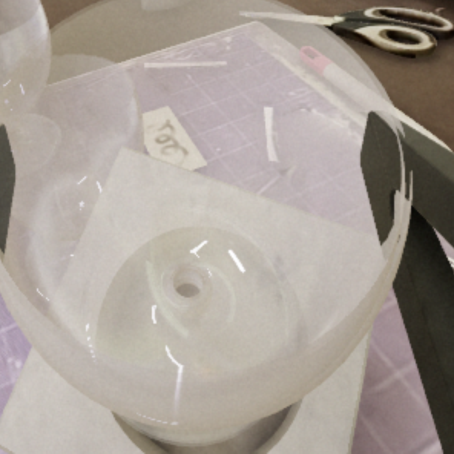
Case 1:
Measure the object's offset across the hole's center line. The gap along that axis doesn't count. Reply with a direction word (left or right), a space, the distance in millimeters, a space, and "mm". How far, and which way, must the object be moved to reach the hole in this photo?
right 2.8 mm

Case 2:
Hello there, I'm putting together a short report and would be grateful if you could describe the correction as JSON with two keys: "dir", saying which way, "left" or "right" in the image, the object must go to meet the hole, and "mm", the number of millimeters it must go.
{"dir": "right", "mm": 2.8}

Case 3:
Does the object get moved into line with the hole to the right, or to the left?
right

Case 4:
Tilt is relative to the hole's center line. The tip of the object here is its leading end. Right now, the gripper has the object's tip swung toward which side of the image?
Left

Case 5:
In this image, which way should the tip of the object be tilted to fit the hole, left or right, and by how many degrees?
Right, 5 degrees

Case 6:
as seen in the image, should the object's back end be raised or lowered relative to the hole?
it should be lowered.

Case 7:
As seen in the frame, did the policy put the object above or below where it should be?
Above

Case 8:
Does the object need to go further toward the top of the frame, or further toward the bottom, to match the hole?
Further toward the bottom

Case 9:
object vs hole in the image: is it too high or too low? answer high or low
high
